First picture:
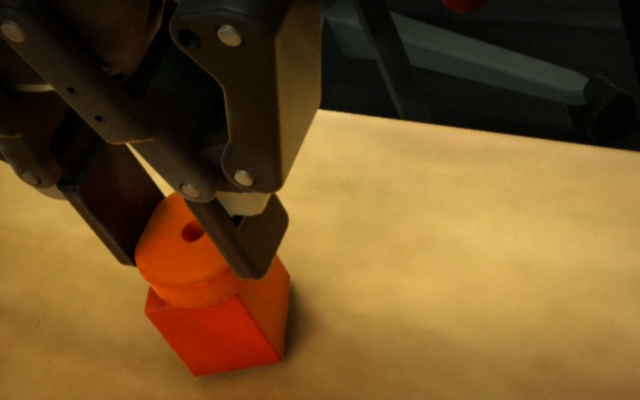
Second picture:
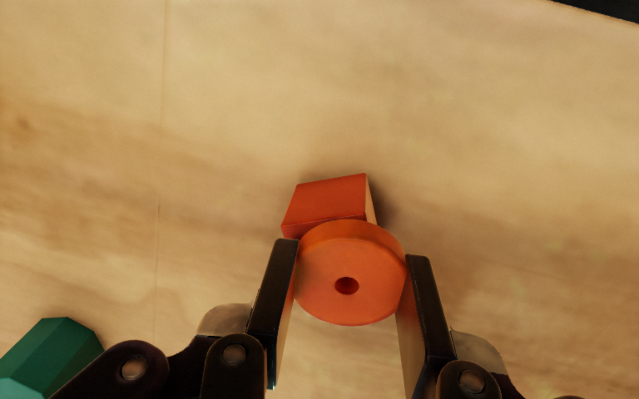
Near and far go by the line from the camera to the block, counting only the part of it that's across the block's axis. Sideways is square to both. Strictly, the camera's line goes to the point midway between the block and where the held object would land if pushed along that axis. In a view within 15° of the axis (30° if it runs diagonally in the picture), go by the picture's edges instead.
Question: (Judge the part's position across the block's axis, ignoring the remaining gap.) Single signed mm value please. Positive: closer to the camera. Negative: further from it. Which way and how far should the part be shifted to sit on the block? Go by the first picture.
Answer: -4
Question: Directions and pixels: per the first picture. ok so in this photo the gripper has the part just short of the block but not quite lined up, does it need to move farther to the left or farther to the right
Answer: farther to the left
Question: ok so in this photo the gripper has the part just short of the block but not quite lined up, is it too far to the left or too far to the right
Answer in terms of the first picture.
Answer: too far to the right
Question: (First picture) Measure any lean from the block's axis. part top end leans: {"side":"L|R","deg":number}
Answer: {"side":"L","deg":3}
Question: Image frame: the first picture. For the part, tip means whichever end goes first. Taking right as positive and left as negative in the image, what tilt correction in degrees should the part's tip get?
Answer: -3°
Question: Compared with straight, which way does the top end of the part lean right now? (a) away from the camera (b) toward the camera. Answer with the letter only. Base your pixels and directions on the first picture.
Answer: b
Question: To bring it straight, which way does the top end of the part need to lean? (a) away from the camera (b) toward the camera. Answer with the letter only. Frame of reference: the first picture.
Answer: a
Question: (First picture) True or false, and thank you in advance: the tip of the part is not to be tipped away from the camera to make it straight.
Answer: True
